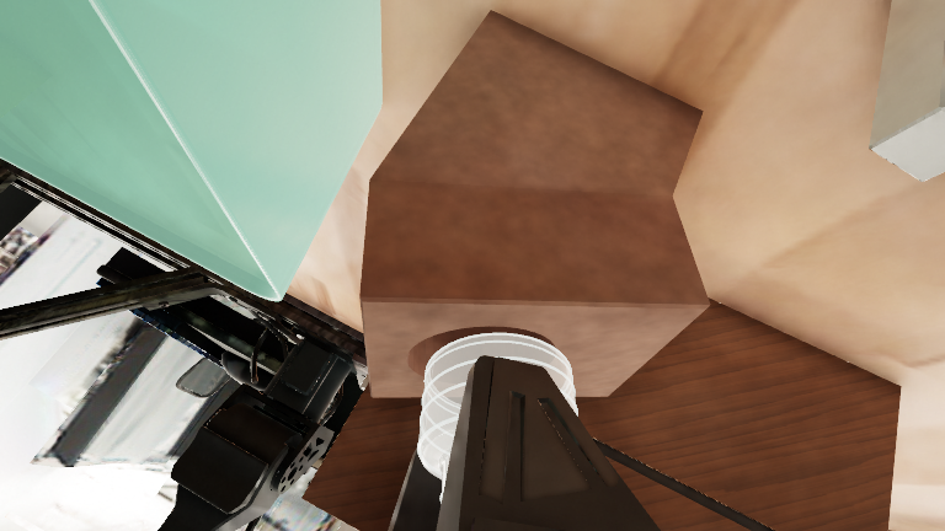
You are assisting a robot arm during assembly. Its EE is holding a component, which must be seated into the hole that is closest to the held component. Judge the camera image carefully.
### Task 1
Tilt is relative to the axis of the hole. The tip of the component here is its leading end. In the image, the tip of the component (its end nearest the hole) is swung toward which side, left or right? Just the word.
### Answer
right
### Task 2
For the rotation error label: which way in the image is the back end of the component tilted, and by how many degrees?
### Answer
Left, 3°
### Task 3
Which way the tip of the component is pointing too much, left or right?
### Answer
It points too much to the right.
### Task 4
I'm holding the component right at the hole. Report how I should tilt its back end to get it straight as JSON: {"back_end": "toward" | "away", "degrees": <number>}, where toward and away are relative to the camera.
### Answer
{"back_end": "away", "degrees": 13}
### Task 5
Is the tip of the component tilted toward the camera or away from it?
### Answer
away
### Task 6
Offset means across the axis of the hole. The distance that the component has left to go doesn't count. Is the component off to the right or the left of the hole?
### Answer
It's off to the right.
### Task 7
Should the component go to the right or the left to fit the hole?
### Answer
It should go to the left.
